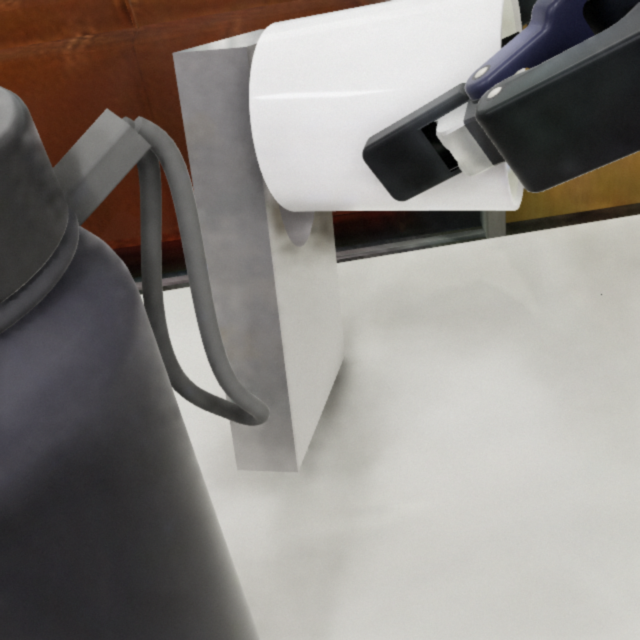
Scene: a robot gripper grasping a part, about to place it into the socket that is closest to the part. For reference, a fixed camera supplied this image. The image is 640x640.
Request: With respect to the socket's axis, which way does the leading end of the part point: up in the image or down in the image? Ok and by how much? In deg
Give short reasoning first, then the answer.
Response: Leading end at (286, 119)
30 mm back along its center line: (367, 111)
If it were straight, that would be at (370, 114)
The difference has a component of 2.3 px up in the image
At about 2.98 px/mm, that's 2.3 / 2.98 = 0.8 mm
Its tail end leans asin(0.8 / 30) = 2° that way, so its leading end points down in the image
=> Down, 2°
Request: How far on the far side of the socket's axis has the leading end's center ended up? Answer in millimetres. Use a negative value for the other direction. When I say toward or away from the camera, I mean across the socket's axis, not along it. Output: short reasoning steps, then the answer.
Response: Leading end at (286, 119), socket at (297, 159)
Gap along the axis ≈ 6.3 mm
Pushed straight in, it lands at (269, 120)
Its miss has a component of 24.7 px closer to the camera
Scale that way ≈ 0.68 px/mm
Offset = 24.7 / 0.68 = 36.3 mm
=> -36.3
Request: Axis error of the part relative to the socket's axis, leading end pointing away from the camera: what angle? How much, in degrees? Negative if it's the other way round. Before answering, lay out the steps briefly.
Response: Leading end at (286, 119)
30 mm back along its center line: (367, 111)
If it were straight, that would be at (370, 114)
The difference has a component of 1.7 px closer to the camera
At about 0.46 px/mm, that's 1.7 / 0.46 = 3.7 mm
Its tail end leans asin(3.7 / 30) = 7° that way, so its leading end points farther from the camera
=> 7
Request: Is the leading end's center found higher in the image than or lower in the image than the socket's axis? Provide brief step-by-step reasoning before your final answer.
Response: Leading end at (286, 119), socket at (297, 159)
Gap along the axis ≈ 6.3 mm
Pushed straight in, it lands at (269, 120)
Its miss has a component of 40.5 px up in the image
Scale that way ≈ 2.68 px/mm
Offset = 40.5 / 2.68 = 15.1 mm
=> Higher
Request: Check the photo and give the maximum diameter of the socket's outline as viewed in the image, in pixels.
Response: 178 px
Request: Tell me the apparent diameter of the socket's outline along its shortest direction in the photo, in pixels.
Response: 43 px
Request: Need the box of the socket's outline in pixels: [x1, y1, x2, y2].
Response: [272, 69, 316, 246]
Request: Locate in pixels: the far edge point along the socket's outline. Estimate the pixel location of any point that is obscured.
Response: (316, 156)
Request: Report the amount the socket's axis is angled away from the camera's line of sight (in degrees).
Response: 76°
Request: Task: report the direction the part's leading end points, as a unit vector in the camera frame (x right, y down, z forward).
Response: [-0.94, 0.00, 0.34]
